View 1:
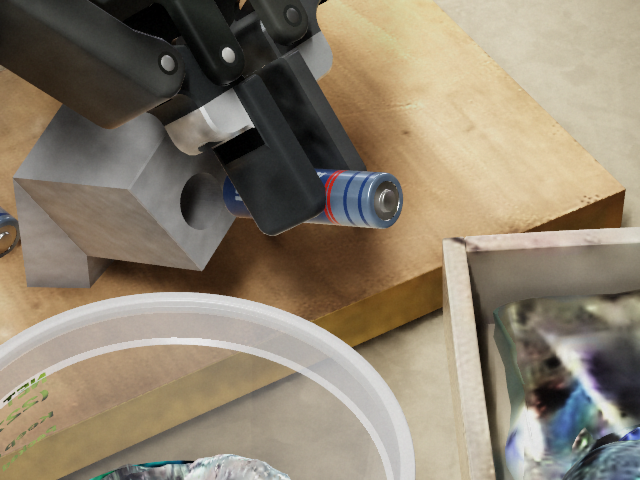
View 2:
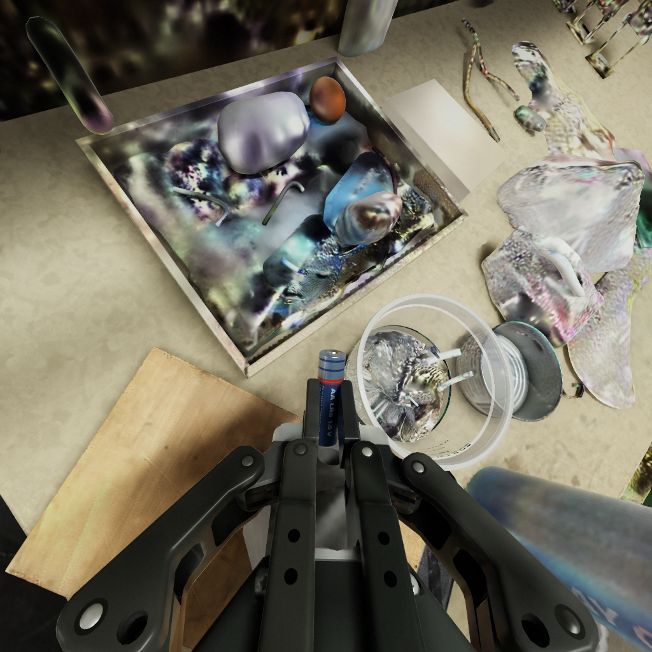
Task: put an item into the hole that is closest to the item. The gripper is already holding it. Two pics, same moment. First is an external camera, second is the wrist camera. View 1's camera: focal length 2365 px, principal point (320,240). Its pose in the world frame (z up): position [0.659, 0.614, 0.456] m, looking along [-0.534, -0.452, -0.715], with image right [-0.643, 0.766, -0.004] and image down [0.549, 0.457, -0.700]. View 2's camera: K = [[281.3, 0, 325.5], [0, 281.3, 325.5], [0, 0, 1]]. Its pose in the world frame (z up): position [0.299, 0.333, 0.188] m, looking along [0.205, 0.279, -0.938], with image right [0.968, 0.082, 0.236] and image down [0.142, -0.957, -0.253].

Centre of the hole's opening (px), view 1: (201,201)
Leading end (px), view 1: (239,190)
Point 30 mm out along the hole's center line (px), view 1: (282,209)
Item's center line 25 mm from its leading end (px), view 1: (312,195)
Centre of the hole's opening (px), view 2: (330,456)
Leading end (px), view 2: (325,439)
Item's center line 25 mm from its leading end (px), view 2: (328,396)
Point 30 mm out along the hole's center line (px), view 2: (338,406)
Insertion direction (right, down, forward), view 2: [-0.14, 0.98, 0.17]
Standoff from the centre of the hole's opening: 10.5 mm
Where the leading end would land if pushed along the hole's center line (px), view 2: (322,457)
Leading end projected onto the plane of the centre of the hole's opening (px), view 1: (212,188)

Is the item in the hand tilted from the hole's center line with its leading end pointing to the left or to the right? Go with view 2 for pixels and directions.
Right

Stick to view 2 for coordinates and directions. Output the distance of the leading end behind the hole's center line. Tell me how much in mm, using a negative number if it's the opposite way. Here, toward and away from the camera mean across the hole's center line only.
-2.3

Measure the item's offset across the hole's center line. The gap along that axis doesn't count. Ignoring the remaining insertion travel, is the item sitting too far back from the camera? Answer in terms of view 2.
No.
